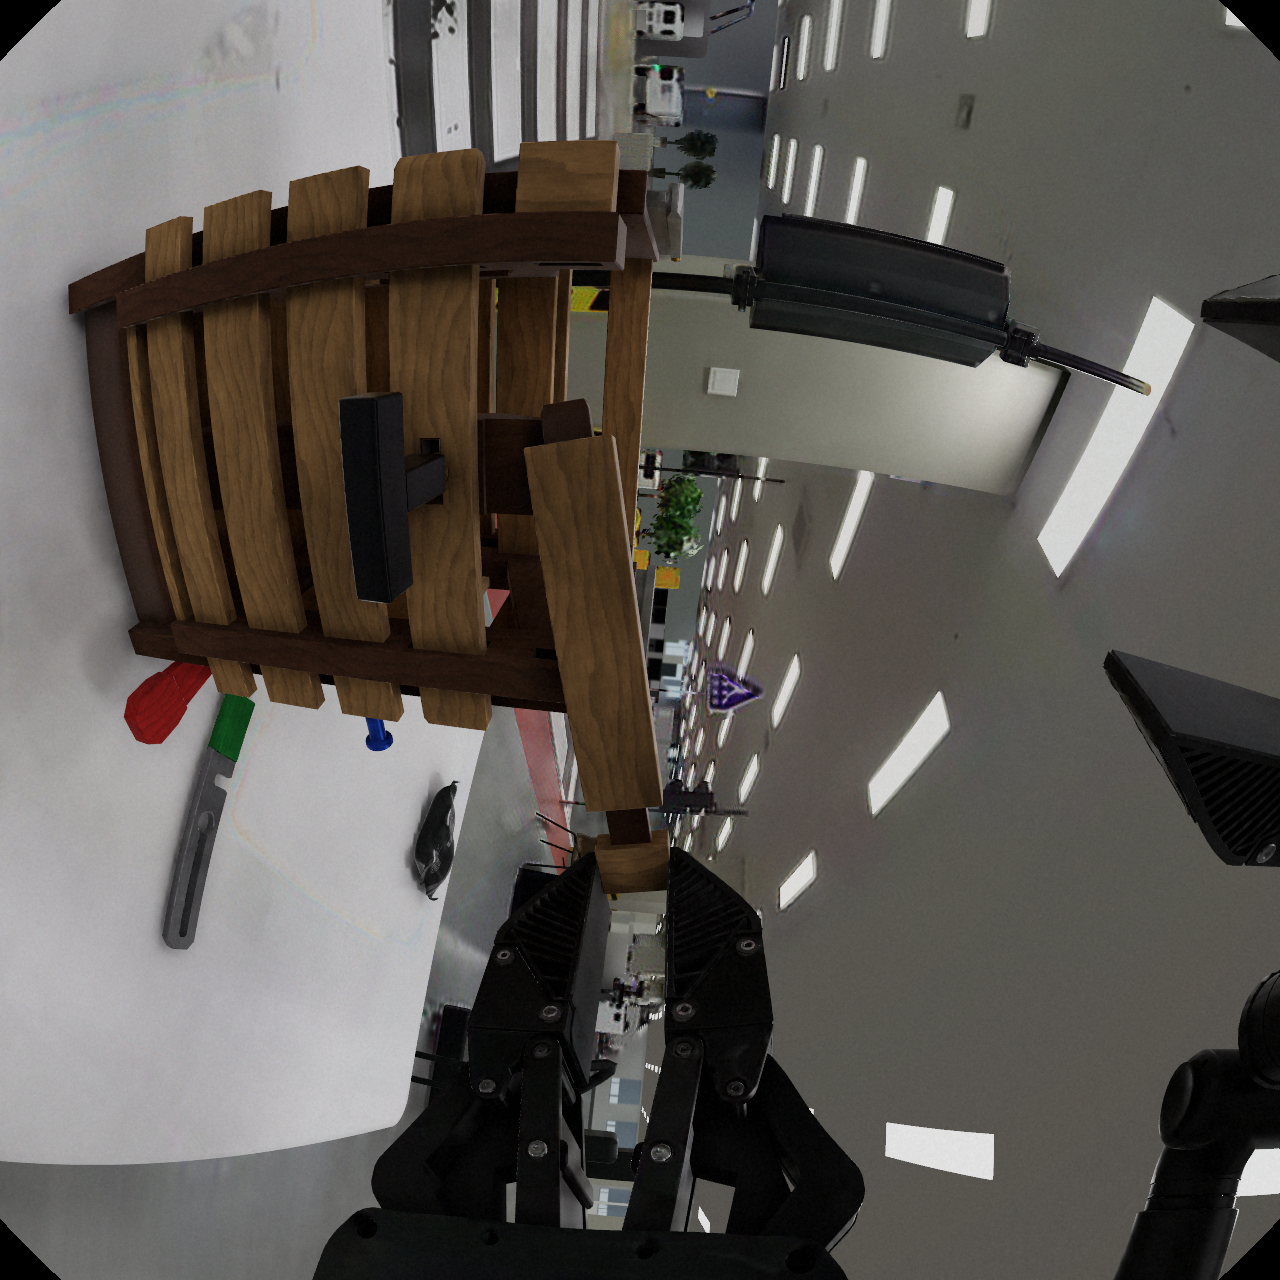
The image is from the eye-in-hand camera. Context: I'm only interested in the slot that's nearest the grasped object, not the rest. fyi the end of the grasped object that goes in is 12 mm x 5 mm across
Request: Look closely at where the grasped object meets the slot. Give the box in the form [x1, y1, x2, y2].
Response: [310, 200, 740, 630]
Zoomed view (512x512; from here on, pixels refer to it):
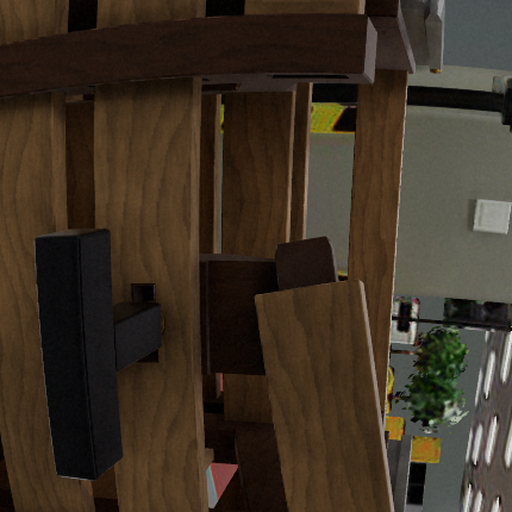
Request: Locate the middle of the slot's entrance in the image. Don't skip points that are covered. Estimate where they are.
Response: (307, 76)
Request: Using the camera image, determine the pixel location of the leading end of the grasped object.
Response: (303, 240)
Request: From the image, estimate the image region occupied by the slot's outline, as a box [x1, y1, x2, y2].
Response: [267, 75, 346, 78]
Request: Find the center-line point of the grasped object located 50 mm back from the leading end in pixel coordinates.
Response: (336, 471)
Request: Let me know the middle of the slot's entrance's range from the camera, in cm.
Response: 14.7 cm
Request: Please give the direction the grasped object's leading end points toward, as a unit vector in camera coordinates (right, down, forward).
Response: [-0.13, -0.95, -0.27]
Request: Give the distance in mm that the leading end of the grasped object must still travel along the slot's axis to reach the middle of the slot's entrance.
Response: 34.5 mm
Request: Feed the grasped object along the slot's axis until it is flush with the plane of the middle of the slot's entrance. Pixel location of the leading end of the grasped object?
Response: (310, 78)
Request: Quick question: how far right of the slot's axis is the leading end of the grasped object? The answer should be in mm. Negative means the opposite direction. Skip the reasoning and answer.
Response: +0.6
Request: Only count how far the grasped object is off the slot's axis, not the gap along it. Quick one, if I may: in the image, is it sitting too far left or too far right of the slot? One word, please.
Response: right
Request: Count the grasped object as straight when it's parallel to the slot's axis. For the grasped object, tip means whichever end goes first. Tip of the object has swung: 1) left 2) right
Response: 1
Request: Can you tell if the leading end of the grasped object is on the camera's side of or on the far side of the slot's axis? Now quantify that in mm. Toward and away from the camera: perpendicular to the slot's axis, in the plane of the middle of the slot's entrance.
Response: Can't tell exactly from this view: probably between 2.0 mm to the far side and 12.0 mm to the far side. A closer look or another angle would help.
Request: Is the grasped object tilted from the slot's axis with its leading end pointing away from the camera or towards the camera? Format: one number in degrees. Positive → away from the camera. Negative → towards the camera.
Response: +15
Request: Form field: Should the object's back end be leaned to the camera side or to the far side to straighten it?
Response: The back end should be leaned 15° to the far side.
